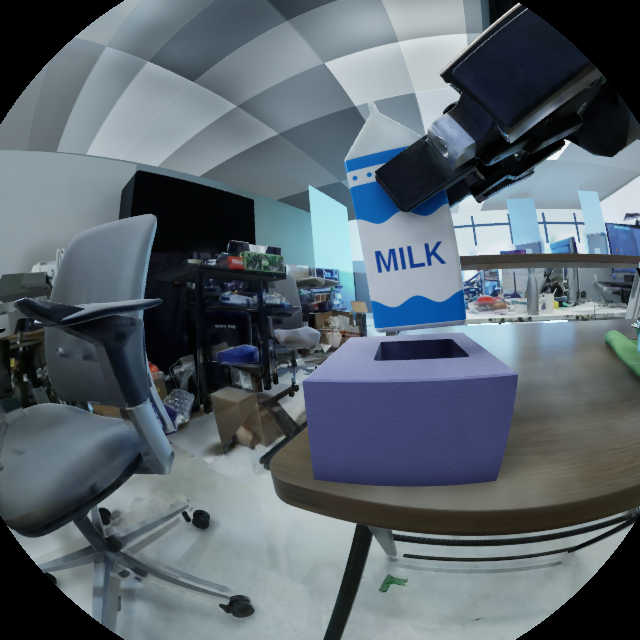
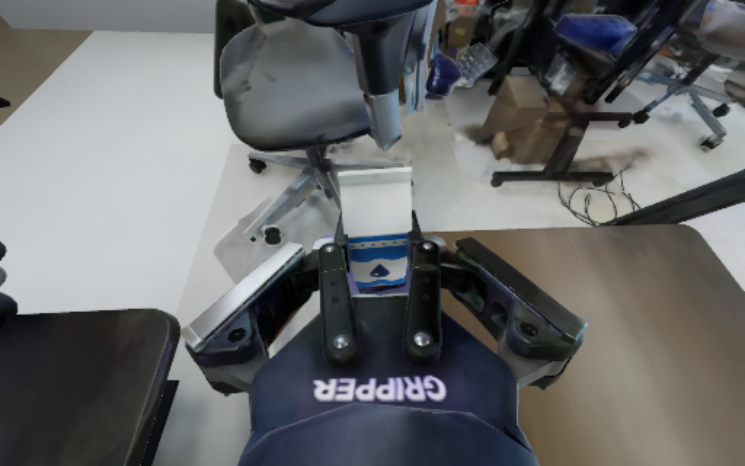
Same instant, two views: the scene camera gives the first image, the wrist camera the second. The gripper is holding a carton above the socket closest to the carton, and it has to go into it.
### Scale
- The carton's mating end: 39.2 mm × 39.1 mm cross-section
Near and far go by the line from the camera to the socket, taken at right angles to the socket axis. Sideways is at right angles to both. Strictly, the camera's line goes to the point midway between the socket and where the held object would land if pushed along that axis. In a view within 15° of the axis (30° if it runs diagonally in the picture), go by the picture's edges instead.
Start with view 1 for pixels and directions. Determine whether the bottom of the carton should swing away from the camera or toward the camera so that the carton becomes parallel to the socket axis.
toward
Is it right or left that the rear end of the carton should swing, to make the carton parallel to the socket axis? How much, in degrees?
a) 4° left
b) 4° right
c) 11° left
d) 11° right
b
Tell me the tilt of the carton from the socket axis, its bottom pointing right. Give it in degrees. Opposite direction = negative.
4
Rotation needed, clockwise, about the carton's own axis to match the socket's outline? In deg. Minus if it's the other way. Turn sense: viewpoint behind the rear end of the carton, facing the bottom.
-8
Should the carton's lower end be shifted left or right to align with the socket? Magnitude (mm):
left, 2 mm
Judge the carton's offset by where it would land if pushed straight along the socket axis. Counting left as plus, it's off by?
-2 mm
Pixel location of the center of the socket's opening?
x=419, y=348
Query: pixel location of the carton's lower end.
x=422, y=323
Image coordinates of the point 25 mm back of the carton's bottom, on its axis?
x=415, y=270
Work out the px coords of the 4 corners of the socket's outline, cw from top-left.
x=380, y=341, x=451, y=338, x=470, y=356, x=373, y=360
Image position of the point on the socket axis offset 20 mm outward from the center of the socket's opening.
x=417, y=306
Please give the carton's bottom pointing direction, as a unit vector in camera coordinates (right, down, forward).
[0.17, 0.98, 0.12]
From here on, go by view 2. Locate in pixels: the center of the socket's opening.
x=378, y=268
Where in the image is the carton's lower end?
x=379, y=265
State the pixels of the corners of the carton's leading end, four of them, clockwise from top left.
x=356, y=247, x=398, y=244, x=404, y=284, x=357, y=288
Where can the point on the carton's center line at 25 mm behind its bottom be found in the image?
x=378, y=250
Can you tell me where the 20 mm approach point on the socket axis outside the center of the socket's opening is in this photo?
x=379, y=259
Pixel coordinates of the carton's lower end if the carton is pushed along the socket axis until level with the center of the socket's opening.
x=378, y=270
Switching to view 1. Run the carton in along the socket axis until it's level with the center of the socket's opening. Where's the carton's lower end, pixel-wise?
x=423, y=348
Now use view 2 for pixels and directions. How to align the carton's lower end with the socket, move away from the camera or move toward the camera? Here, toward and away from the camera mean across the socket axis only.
away
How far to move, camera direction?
2 mm away from the camera.
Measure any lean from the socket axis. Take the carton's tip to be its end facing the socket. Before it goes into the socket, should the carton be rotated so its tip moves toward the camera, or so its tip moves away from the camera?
It should be rotated so its tip moves away from the camera.
